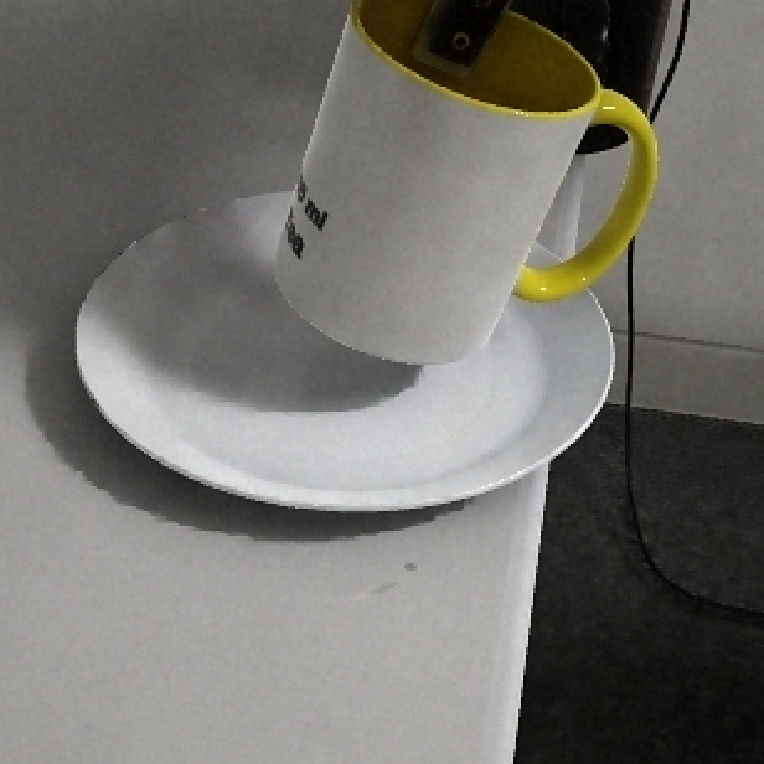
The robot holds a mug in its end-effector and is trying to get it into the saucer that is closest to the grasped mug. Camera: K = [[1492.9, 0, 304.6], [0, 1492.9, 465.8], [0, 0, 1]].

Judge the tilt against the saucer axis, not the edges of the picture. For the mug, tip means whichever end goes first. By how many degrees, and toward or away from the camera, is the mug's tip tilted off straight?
2 degrees, toward the camera.
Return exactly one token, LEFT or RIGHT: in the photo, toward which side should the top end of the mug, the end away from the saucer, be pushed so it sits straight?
LEFT
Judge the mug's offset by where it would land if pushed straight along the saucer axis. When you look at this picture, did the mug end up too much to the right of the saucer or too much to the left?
right
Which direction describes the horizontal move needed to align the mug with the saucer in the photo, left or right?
Left
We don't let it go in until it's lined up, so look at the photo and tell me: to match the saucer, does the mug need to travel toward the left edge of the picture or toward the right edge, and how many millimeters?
Toward the left edge, 12 mm
